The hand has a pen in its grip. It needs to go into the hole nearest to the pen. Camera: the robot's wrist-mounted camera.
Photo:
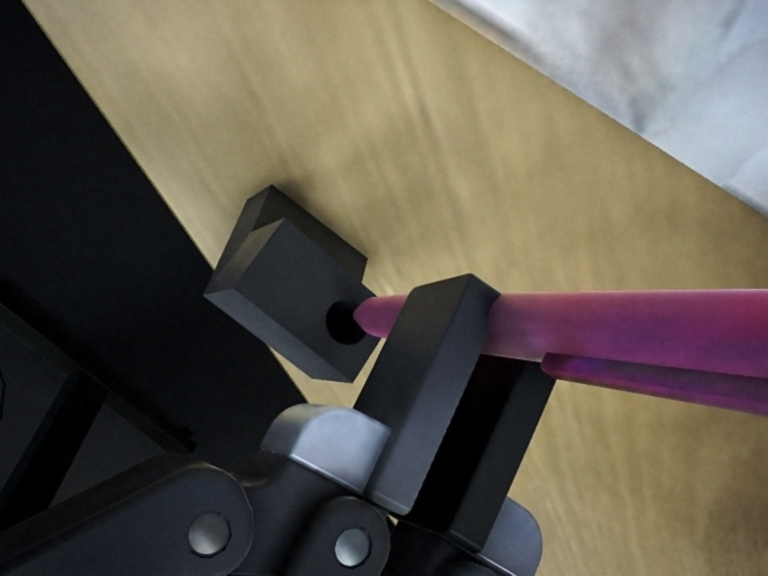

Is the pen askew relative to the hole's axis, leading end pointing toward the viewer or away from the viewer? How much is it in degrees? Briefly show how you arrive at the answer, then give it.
If it were straight, the pen would be seen about 26° from end-on
It's seen about 20° from end-on
Its tail end leans 26 - 20 = 6° toward the viewer, so its leading end points away from the viewer
So: 6° away
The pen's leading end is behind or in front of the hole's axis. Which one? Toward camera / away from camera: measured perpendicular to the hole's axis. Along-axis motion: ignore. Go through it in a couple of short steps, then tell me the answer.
Leading end at (358, 315), hole at (347, 322)
Gap along the axis ≈ 2.0 mm
Pushed straight in, it lands at (354, 315)
Its miss has a component of 7.7 px away from the viewer
Scale that way ≈ 3.53 px/mm
Offset = 7.7 / 3.53 = 2.2 mm
So: behind
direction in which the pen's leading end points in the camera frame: [-0.37, 0.01, 0.93]
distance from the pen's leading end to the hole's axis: 2.7 mm
